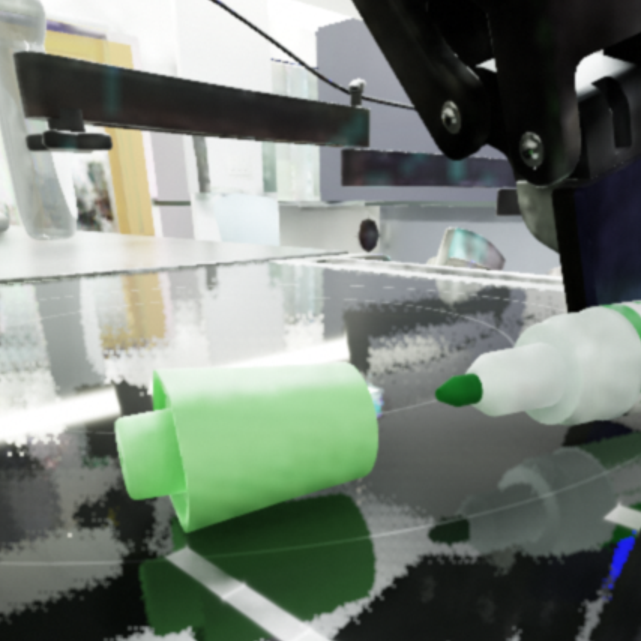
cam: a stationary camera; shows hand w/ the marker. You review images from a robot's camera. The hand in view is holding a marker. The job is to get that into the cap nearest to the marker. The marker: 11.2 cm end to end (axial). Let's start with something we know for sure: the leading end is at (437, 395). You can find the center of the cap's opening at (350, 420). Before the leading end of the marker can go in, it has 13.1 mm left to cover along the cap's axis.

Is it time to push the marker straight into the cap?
Yes. It's lined up and straight, so guide it straight in.
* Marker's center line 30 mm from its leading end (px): (596, 364)
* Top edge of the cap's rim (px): (341, 367)
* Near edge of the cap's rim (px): (374, 416)
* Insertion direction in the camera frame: [-0.89, 0.18, -0.42]
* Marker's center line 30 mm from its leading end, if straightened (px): (595, 369)
